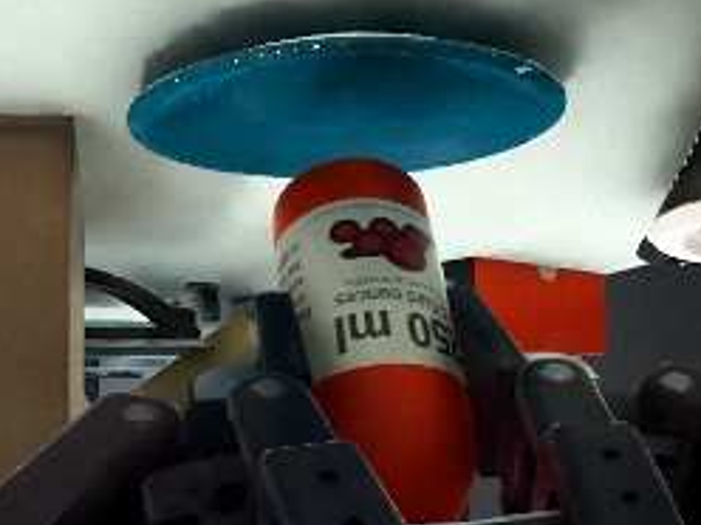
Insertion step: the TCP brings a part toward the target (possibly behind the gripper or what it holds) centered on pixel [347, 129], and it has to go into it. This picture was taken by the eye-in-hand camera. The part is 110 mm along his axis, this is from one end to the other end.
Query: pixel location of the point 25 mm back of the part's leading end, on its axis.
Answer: [361, 294]
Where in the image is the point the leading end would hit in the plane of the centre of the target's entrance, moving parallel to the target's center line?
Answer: [344, 128]
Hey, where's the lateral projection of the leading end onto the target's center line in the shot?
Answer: [351, 205]
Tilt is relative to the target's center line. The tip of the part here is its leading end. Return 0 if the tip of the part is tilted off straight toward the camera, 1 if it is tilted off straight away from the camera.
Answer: 1
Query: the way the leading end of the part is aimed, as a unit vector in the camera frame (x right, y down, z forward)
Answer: [-0.01, -0.73, 0.69]
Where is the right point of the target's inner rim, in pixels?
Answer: [540, 120]
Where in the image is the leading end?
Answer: [347, 205]
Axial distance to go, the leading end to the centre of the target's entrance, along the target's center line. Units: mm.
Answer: 18 mm
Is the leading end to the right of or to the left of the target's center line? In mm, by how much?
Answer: 1 mm left
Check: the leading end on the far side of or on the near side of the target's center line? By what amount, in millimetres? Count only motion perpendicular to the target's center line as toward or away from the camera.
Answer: Can't tell exactly from this view: probably between 8 mm to the near side and 2 mm to the far side. I'd look again from closer, or from another side.
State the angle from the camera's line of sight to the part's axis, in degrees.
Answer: 47
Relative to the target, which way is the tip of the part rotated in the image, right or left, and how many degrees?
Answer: Left, 5 degrees
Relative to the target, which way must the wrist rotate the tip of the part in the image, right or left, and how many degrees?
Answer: Right, 5 degrees
